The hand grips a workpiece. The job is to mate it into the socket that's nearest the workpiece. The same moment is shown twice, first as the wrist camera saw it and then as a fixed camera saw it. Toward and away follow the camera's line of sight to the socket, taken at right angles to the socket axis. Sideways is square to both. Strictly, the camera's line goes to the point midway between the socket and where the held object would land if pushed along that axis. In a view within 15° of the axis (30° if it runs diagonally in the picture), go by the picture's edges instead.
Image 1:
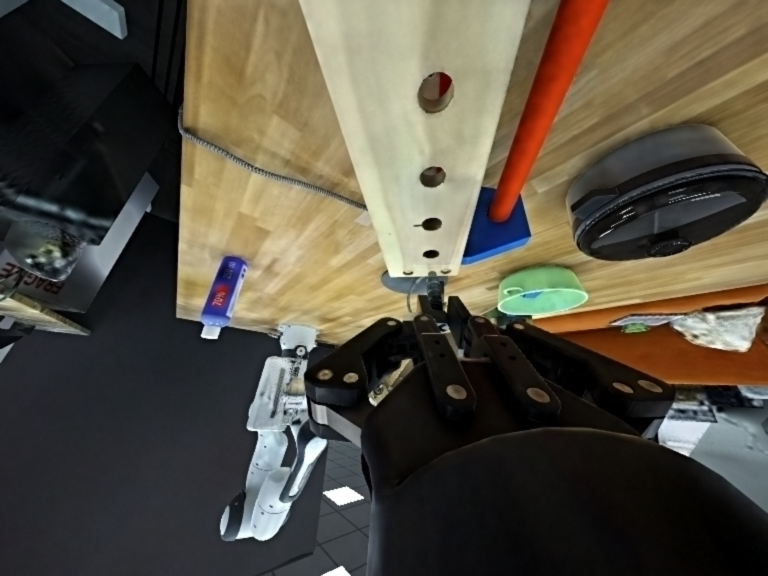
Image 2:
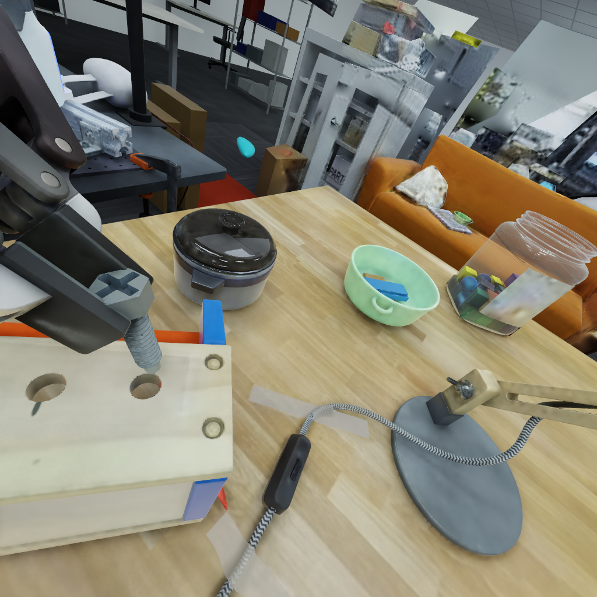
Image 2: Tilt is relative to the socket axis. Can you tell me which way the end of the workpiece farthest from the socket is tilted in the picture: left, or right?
Left
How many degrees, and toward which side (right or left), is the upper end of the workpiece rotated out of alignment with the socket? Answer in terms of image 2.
11° to the left
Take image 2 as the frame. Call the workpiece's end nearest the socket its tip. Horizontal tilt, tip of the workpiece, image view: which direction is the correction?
Left
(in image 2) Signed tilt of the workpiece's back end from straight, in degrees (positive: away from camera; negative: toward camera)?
+5°
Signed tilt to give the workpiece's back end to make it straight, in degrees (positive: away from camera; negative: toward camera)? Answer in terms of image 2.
-5°
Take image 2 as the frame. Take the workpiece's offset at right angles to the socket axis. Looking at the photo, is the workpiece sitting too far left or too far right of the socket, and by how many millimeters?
Too far right, 3 mm
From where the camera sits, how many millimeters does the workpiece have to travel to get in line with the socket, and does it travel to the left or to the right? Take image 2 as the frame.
3 mm, to the left
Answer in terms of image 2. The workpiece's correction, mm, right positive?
-3 mm
